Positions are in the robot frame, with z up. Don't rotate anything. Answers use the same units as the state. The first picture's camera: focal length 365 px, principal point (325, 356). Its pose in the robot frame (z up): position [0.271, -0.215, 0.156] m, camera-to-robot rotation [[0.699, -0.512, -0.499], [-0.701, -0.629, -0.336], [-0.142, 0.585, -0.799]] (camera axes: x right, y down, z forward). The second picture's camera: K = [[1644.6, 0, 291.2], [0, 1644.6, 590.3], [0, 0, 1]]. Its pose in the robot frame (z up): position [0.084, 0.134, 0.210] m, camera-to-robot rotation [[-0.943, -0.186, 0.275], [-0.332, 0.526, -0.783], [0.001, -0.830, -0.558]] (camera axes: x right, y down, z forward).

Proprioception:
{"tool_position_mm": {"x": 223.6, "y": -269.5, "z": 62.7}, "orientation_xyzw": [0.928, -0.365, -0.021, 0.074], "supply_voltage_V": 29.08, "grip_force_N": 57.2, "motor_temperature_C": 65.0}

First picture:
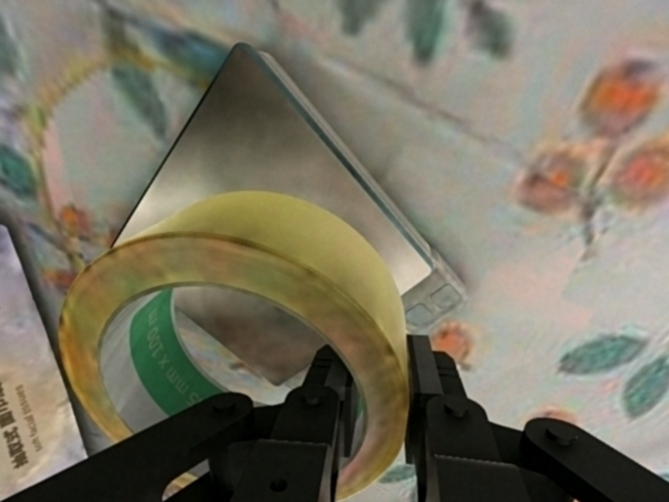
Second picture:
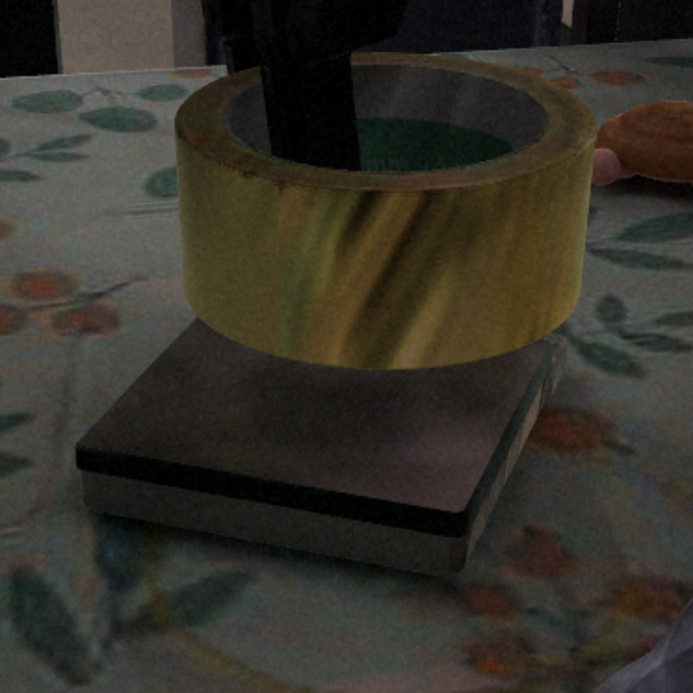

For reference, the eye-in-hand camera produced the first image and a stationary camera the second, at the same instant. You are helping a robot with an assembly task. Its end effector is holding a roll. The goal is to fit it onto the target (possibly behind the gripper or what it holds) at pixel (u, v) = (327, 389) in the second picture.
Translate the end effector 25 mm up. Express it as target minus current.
{"x": 0.0, "y": 0.0, "z": 25.0}
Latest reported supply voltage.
29.08 V
